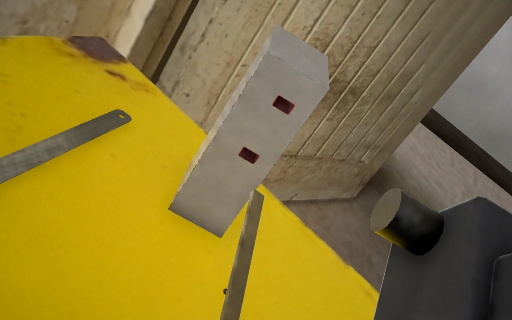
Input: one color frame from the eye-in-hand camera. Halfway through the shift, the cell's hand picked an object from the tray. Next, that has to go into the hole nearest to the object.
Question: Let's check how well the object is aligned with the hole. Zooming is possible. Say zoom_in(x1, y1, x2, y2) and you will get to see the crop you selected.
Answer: zoom_in(210, 130, 330, 250)
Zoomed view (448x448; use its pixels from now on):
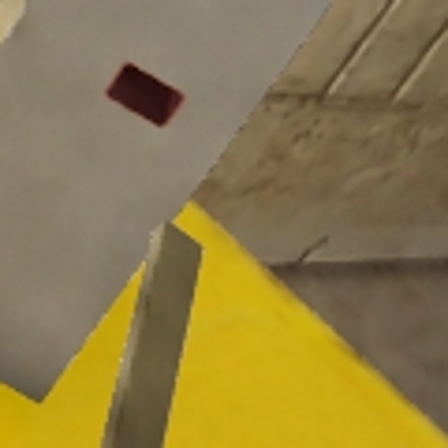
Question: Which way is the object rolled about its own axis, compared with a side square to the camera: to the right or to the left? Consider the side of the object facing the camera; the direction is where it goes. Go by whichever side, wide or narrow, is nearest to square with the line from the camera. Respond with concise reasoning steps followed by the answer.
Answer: Across its leading end, its midline runs from (159, 224) to (198, 253)
Square to the camera, that would run from (154, 233) to (203, 244)
So it's rolled about 29° to the right
Final answer: right
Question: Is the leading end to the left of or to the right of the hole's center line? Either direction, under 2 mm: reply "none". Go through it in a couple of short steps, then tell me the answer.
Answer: Leading end at (178, 238), hole at (144, 95)
Gap along the axis ≈ 34.8 mm
Pushed straight in, it lands at (206, 104)
Its miss has a component of 62.0 px to the right
Scale that way ≈ 7.23 px/mm
Offset = 62.0 / 7.23 = 8.6 mm
Final answer: right
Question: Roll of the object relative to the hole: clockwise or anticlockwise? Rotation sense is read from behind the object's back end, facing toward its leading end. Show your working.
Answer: Across its leading end, its midline runs from (159, 224) to (198, 253)
Matched to the hole, that would run from (157, 226) to (200, 250)
So it's rolled about 9° clockwise
Final answer: clockwise
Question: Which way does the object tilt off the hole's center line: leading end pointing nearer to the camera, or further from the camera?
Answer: nearer
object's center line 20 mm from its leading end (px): (155, 344)
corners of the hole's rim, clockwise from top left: (127, 61), (185, 95), (162, 128), (104, 94)
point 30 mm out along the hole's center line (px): (114, 207)
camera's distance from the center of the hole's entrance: 25.8 cm
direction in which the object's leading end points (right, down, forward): [0.14, -0.54, 0.83]
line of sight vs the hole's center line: 29°
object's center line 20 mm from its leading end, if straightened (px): (159, 333)
